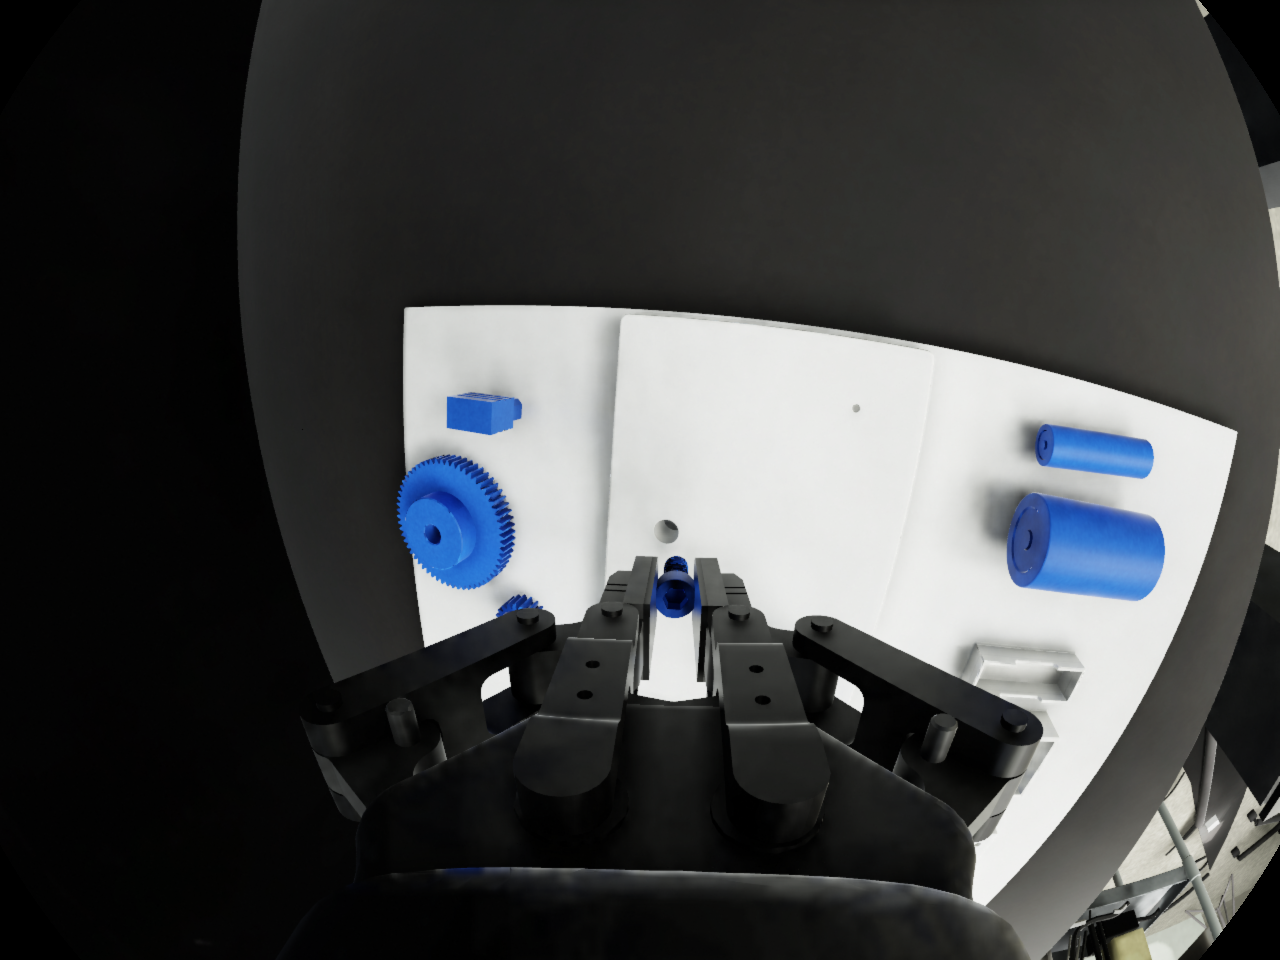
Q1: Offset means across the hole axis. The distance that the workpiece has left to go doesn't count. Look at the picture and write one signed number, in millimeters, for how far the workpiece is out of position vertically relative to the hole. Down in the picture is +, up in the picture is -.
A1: +9.2 mm

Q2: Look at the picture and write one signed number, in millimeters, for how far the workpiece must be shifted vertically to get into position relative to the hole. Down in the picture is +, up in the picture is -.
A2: -9.2 mm

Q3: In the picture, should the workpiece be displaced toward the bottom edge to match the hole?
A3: No

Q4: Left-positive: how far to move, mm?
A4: 6.0 mm

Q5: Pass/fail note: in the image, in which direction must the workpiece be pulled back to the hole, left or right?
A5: Left

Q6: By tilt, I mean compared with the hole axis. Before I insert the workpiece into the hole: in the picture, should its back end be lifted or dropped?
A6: Dropped

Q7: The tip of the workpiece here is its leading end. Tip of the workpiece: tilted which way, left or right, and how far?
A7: 13° to the left

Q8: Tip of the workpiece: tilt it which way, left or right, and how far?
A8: 13° to the right
